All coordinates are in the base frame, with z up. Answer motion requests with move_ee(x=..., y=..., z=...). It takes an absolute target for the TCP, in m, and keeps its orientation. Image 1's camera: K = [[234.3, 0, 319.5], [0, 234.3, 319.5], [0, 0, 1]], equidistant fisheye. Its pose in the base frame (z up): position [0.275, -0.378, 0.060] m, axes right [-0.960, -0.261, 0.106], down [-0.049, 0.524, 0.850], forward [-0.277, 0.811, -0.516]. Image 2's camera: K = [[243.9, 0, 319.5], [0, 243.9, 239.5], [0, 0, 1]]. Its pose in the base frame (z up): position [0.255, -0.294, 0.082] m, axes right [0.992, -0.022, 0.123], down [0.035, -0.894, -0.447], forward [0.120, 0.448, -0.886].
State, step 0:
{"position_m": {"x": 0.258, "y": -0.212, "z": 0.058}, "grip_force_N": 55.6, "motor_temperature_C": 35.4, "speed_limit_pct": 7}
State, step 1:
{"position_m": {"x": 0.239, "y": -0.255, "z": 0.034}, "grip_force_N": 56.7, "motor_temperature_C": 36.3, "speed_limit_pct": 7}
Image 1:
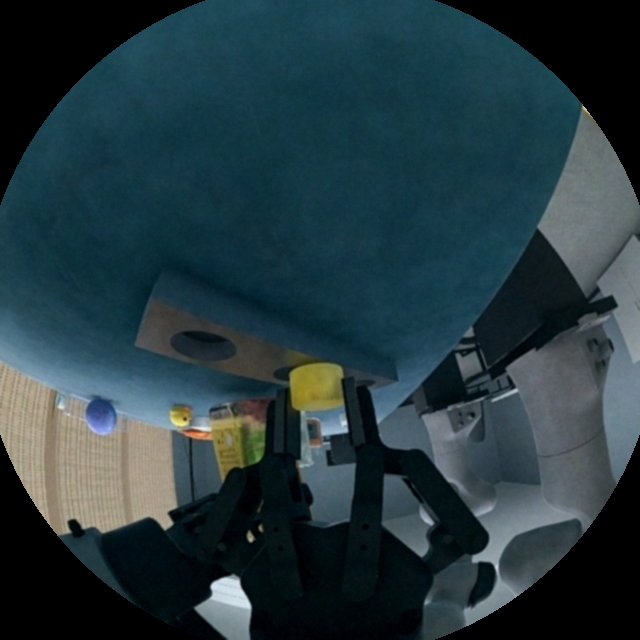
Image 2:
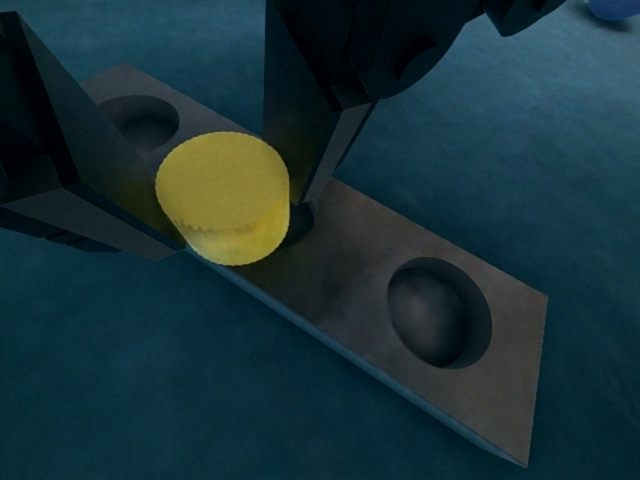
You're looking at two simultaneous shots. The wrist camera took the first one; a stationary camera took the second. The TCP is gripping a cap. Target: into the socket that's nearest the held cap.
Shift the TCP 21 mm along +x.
move_ee(x=0.260, y=-0.255, z=0.034)
